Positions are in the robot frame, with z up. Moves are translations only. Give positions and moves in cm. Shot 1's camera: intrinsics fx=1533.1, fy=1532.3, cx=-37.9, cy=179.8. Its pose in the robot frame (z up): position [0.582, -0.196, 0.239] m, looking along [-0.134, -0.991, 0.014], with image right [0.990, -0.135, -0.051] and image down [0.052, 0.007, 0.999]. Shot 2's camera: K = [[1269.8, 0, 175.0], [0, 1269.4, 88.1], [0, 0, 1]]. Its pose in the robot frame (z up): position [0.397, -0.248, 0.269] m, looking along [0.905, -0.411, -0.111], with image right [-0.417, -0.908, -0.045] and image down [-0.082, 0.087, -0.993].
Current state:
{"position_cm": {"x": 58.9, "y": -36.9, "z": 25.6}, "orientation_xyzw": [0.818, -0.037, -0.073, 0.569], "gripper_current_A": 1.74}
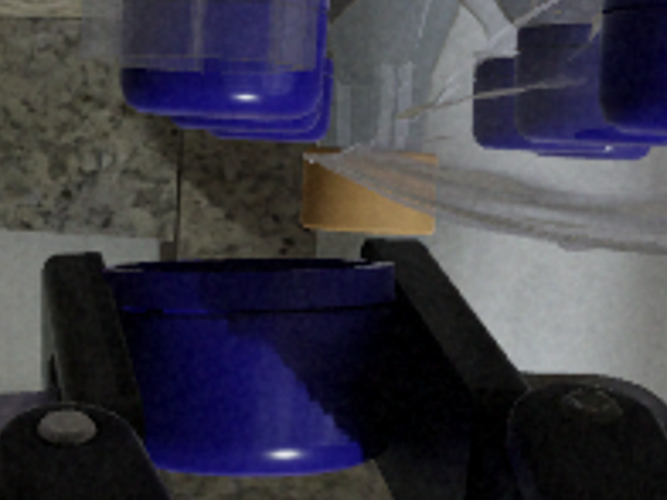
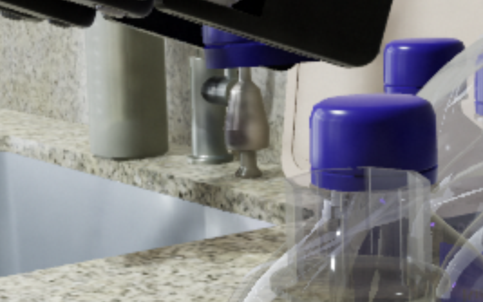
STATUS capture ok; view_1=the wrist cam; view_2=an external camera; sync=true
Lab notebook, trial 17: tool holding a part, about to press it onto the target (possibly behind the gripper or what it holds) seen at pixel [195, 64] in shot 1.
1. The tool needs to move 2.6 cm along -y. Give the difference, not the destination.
{"x": 0.0, "y": -2.6, "z": 0.0}

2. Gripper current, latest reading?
1.74 A
